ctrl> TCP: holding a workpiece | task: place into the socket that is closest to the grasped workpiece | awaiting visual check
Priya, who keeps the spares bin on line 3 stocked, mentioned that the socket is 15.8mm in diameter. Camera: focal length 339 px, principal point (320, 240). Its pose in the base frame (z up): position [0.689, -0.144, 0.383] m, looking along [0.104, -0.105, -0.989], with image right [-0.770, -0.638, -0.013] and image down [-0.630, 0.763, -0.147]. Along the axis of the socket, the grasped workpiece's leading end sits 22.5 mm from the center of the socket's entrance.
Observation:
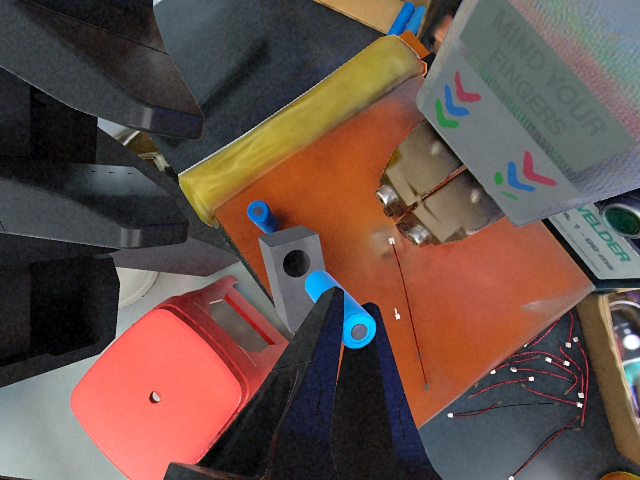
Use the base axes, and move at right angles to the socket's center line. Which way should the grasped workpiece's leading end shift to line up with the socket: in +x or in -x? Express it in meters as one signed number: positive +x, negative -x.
0.005
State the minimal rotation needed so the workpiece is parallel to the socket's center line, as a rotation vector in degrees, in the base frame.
[4, 0, 2]
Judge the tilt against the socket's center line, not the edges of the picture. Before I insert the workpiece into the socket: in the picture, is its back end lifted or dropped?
Dropped
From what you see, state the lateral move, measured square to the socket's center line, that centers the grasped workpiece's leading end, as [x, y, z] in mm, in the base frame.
[5.5, -0.8, 3.0]
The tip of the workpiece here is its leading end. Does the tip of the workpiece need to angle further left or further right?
Further left
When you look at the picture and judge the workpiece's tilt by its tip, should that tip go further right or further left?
The tip should go further left.
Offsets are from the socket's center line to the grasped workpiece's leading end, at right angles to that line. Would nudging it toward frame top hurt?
No
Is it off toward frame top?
No
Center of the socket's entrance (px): (296, 263)
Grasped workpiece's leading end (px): (318, 283)
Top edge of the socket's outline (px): (296, 249)
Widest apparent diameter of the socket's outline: 29 px
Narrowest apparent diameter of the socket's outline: 26 px
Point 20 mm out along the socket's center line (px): (308, 273)
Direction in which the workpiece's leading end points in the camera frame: [-0.31, -0.24, 0.92]
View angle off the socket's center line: 23°
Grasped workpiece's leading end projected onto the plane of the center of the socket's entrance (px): (303, 271)
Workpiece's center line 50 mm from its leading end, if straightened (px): (367, 323)
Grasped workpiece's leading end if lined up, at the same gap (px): (310, 274)
